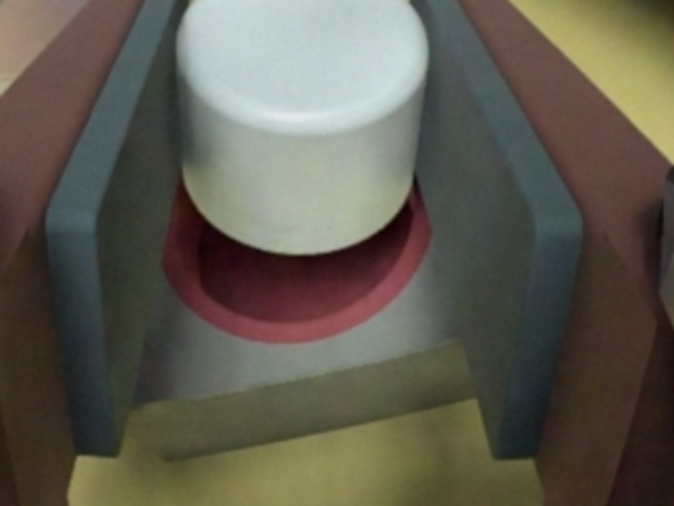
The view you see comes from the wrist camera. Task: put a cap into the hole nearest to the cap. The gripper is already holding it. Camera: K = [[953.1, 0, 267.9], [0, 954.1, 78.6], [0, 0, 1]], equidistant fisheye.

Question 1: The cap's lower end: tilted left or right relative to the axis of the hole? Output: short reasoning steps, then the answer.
Lower end at (298, 161)
20 mm back along its center line: (303, 29)
If it were straight, that would be at (264, 61)
The difference has a component of 47.7 px right
At about 10.15 px/mm, that's 47.7 / 10.15 = 4.7 mm
Its top leans asin(4.7 / 20) = 14° that way, so its lower end points left
So: left
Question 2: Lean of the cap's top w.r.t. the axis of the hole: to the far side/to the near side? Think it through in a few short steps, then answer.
Lower end at (298, 161)
20 mm back along its center line: (303, 29)
If it were straight, that would be at (264, 61)
The difference has a component of 22.0 px to the far side
At about 8.07 px/mm, that's 22.0 / 8.07 = 2.7 mm
Its top leans asin(2.7 / 20) = 8° that way, so its lower end points to the near side
So: far side
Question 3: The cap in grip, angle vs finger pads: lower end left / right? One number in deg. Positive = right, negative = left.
0
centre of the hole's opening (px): (291, 207)
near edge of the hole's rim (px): (329, 315)
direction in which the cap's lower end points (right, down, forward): [0.00, 0.72, 0.70]
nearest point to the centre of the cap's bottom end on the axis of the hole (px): (275, 163)
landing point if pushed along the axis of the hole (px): (312, 206)
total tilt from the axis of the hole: 16°
